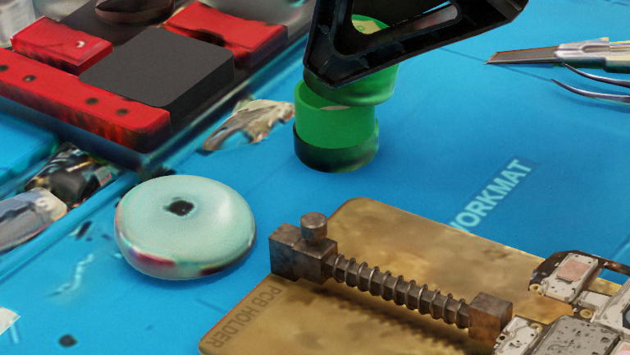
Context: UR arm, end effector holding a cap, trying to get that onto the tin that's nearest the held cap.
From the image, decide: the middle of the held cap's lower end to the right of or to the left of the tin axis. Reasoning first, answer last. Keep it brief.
Leading end at [348, 80], tin at [334, 90]
Gap along the axis ≈ 4.8 mm
Pushed straight on, it lands at [349, 93]
Its miss has a component of 14.7 px right
Scale that way ≈ 3.1 px/mm
Offset = 14.7 / 3.1 = 4.7 mm
So: right
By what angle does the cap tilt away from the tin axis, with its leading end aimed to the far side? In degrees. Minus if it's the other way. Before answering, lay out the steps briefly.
If it were straight, the cap would be seen about 59° from end-on
It's seen about 59° from end-on
Its rear end leans 59 - 59 = 0°
So: 0
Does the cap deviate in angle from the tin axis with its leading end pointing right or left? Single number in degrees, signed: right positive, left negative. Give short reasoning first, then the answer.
Leading end at [348, 80]
10 mm back along its center line: [354, 54]
If it were straight, that would be at [347, 53]
The difference has a component of 6.4 px right
At about 3.16 px/mm, that's 6.4 / 3.16 = 2.0 mm
Its rear end leans asin(2.0 / 10) = 12° that way, so its leading end points left
So: -12
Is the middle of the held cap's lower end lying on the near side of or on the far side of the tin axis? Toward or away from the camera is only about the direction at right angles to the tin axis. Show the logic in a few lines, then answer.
Leading end at [348, 80], tin at [334, 90]
Gap along the axis ≈ 4.8 mm
Pushed straight on, it lands at [349, 93]
Its miss has a component of 3.7 px to the near side
Scale that way ≈ 1.63 px/mm
Offset = 3.7 / 1.63 = 2.3 mm
So: near side
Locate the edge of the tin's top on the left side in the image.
[293, 92]
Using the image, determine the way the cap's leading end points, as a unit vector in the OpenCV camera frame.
[-0.16, 0.80, 0.58]
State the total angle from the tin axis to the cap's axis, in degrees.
12°
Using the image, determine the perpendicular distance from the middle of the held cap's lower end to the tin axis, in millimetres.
5.2 mm
